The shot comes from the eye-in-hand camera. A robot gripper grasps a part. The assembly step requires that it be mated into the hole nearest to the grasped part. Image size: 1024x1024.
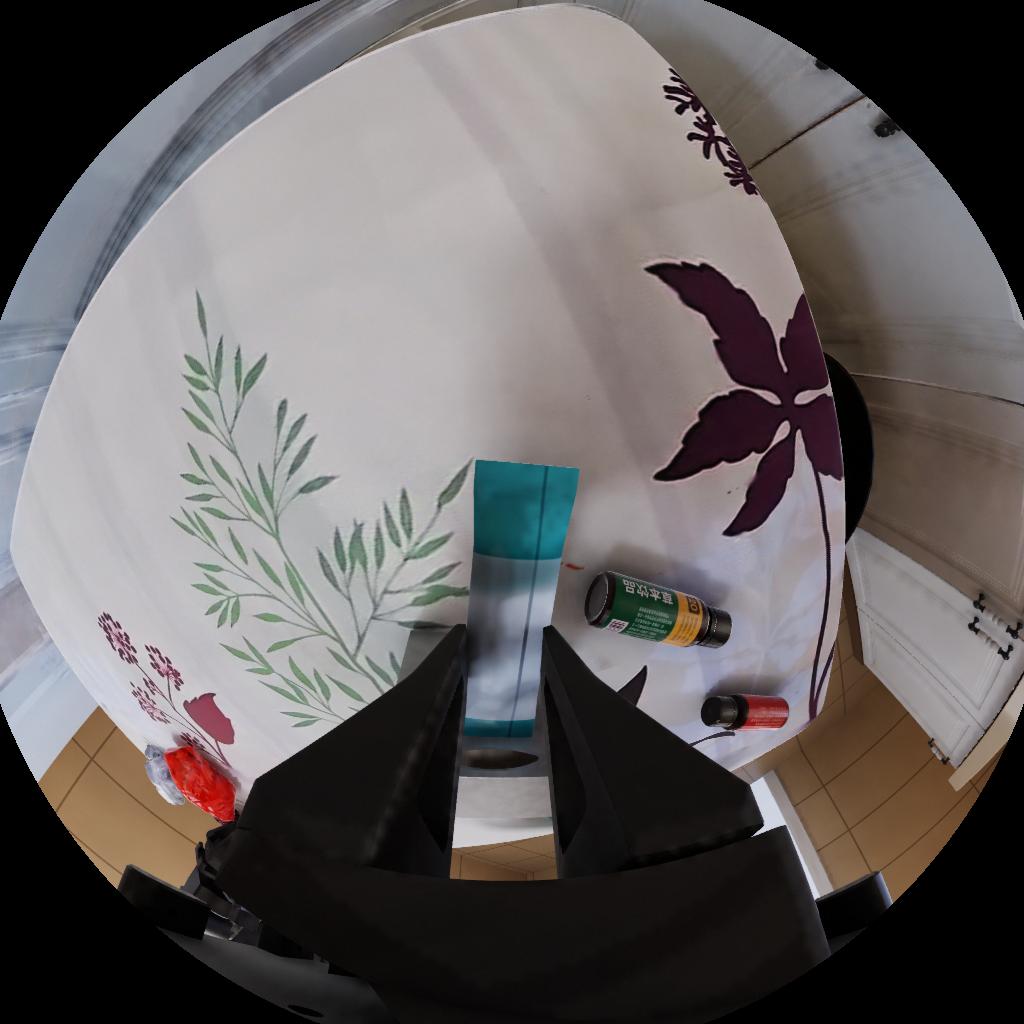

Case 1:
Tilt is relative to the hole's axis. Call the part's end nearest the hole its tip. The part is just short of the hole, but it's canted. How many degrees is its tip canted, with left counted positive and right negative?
+2°
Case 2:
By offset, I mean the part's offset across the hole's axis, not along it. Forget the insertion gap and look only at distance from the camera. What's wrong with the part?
Too far from the camera.
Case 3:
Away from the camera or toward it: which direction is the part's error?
Away from the camera.
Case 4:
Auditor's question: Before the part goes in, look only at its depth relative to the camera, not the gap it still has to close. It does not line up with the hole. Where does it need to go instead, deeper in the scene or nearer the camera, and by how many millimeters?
Nearer the camera, 10 mm
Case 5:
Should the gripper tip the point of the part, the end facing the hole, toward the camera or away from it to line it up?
Away from it
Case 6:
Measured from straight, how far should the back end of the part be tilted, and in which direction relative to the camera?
4°, toward the camera
